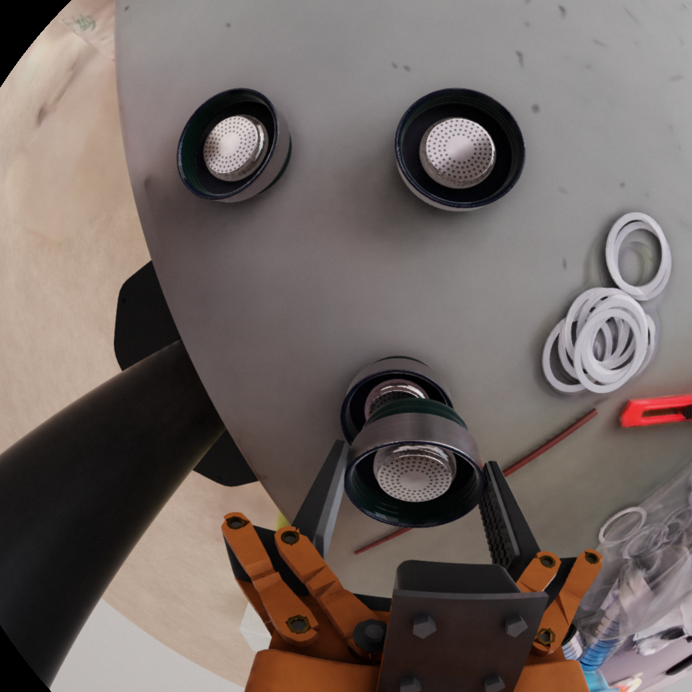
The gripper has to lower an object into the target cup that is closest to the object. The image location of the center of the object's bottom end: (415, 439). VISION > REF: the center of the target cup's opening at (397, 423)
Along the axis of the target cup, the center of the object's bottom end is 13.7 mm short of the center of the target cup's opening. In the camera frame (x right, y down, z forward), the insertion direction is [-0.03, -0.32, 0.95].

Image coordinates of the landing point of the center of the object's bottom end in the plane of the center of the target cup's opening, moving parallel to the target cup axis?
(415, 427)
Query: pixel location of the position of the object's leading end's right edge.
(468, 440)
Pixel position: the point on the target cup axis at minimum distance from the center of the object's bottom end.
(396, 435)
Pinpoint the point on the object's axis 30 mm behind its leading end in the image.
(414, 480)
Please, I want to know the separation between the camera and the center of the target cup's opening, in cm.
20.3 cm
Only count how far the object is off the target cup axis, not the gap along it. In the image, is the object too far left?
No
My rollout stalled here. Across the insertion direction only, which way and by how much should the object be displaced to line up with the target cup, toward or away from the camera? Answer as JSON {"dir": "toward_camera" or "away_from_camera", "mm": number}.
{"dir": "toward_camera", "mm": 3}
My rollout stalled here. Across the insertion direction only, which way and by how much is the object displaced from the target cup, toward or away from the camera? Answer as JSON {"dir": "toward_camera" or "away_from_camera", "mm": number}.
{"dir": "away_from_camera", "mm": 3}
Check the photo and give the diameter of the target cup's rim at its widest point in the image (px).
109 px
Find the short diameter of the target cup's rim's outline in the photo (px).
93 px
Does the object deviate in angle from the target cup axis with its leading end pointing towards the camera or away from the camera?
Towards
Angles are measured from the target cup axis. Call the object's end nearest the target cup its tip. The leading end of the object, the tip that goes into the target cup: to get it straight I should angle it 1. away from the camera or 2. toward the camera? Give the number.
1
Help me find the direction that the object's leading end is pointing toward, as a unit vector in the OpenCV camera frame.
[0.01, -0.49, 0.87]
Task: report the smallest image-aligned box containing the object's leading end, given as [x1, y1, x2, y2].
[362, 397, 468, 474]
